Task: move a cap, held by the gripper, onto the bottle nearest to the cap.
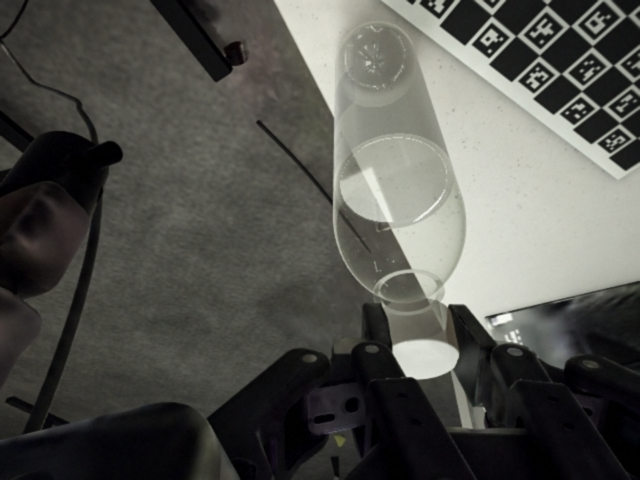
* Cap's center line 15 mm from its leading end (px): (418, 354)
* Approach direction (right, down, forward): [0.03, -0.71, 0.71]
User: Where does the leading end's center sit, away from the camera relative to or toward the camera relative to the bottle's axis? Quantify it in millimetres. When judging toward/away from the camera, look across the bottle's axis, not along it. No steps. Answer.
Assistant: Toward, 19.6 mm
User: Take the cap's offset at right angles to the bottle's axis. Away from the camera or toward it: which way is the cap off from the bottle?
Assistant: toward
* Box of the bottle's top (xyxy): [373, 272, 444, 316]
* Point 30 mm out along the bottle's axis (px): (417, 352)
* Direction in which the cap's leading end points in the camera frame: [0.03, -0.71, 0.70]
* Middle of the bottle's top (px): (408, 295)
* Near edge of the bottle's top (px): (405, 272)
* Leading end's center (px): (413, 320)
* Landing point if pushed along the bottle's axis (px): (405, 268)
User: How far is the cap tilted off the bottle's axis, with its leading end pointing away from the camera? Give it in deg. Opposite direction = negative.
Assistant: -1
